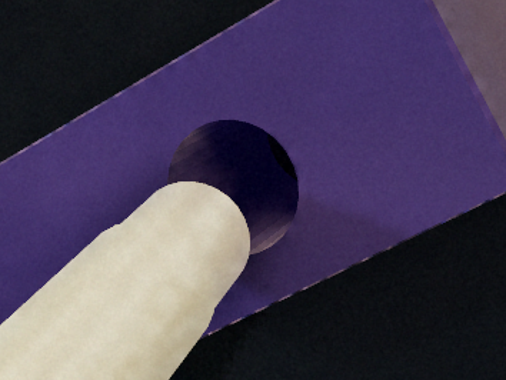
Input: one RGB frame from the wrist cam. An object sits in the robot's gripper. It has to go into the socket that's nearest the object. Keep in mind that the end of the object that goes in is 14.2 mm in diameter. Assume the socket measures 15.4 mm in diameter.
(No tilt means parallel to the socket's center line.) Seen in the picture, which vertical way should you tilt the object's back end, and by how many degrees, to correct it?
Up, 3°

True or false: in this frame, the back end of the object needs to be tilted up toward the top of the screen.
True

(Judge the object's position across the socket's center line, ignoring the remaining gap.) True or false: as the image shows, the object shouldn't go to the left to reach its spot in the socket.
True

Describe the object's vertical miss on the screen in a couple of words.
Too far down

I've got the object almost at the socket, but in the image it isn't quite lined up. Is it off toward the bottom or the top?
bottom

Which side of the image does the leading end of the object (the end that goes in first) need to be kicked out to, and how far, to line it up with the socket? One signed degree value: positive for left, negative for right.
-5°

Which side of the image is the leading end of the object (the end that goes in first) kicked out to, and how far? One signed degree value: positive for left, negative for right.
5°
